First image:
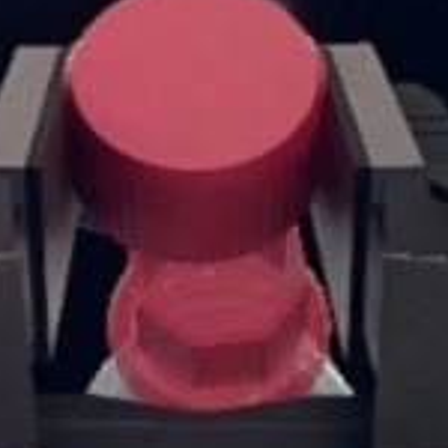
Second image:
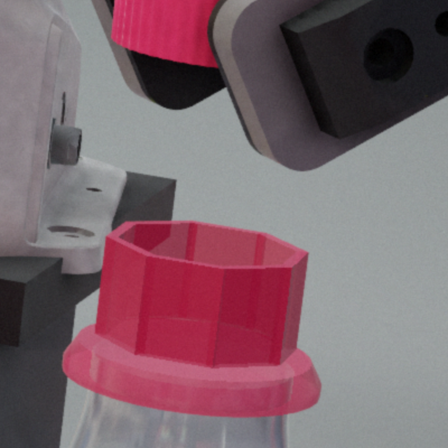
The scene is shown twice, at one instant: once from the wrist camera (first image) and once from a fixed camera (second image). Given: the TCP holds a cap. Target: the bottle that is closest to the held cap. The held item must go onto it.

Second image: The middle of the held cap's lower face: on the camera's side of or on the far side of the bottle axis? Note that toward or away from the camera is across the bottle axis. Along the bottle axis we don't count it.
camera's side
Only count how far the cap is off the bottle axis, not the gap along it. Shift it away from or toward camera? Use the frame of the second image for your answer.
Away
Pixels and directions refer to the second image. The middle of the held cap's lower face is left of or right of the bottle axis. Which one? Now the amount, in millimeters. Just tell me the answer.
right, 0.7 mm
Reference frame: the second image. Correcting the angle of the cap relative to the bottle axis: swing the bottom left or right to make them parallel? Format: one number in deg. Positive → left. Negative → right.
1
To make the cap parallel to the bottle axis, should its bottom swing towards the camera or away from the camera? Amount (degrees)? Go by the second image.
away, 1°
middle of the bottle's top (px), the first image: (217, 264)
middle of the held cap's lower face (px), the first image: (194, 155)
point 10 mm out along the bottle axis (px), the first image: (216, 224)
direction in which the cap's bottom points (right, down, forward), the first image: [0.05, 0.64, 0.76]
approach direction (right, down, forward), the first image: [0.07, 0.64, 0.77]
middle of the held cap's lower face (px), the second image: (237, 49)
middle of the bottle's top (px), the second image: (207, 244)
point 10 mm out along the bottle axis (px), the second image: (217, 164)
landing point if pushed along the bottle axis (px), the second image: (212, 249)
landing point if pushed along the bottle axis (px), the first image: (198, 261)
